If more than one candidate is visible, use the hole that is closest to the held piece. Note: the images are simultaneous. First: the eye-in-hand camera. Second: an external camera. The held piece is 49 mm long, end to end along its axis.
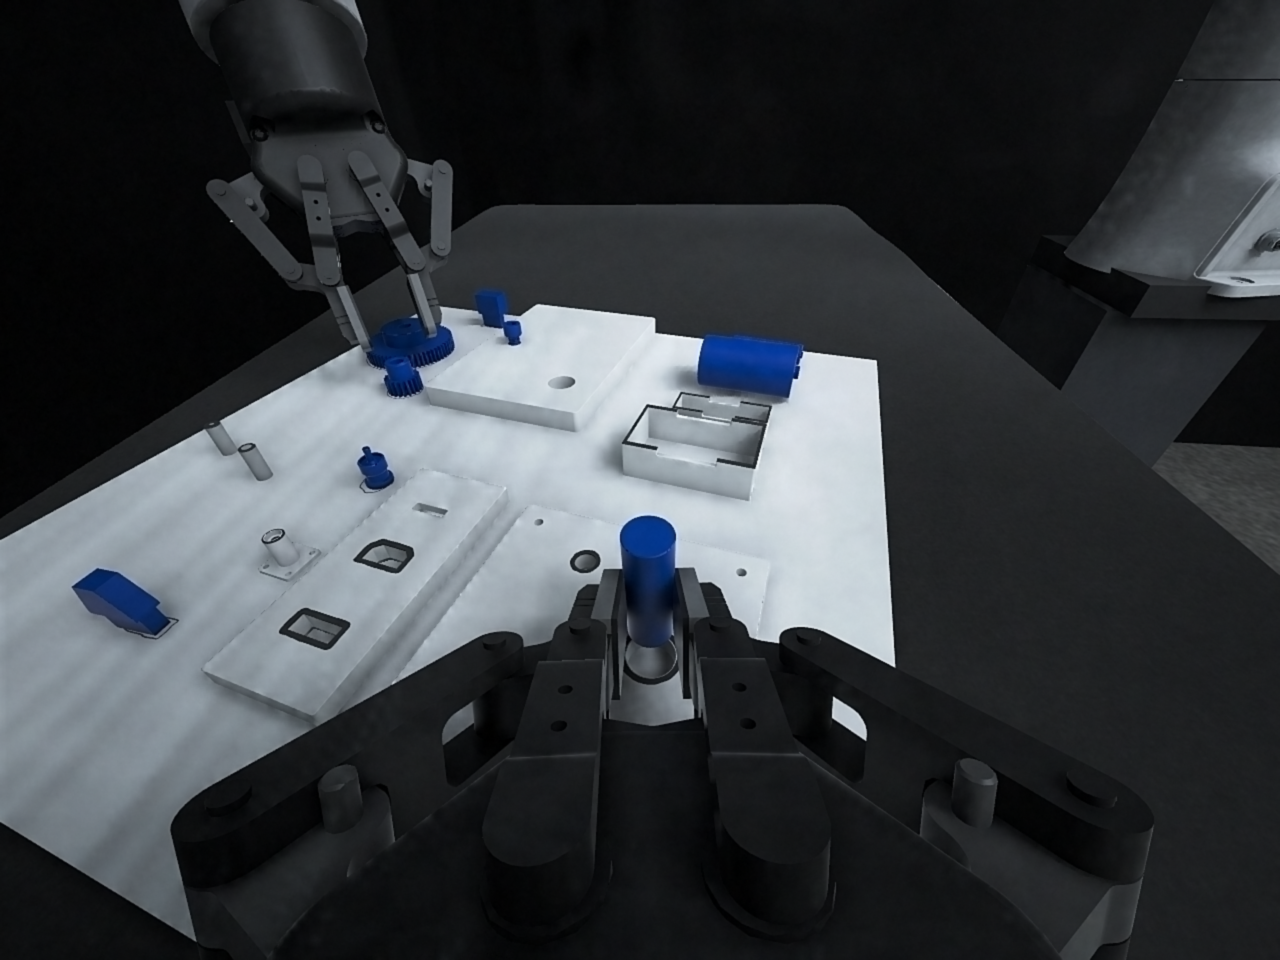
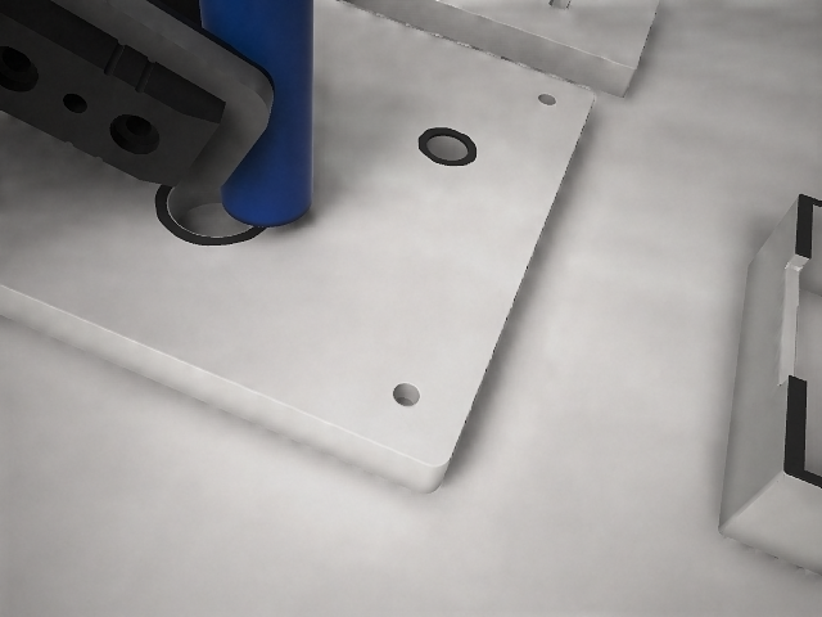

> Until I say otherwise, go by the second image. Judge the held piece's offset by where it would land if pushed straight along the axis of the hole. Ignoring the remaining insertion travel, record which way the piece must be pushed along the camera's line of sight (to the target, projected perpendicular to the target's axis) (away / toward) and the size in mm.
Away, 1.5 mm

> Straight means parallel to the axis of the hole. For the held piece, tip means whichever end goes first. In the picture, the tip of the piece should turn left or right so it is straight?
left

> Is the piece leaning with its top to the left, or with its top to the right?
Top to the left

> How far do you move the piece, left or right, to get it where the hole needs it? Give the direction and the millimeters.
8.8 mm left

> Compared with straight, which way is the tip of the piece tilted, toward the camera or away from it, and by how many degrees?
Toward the camera, 2°
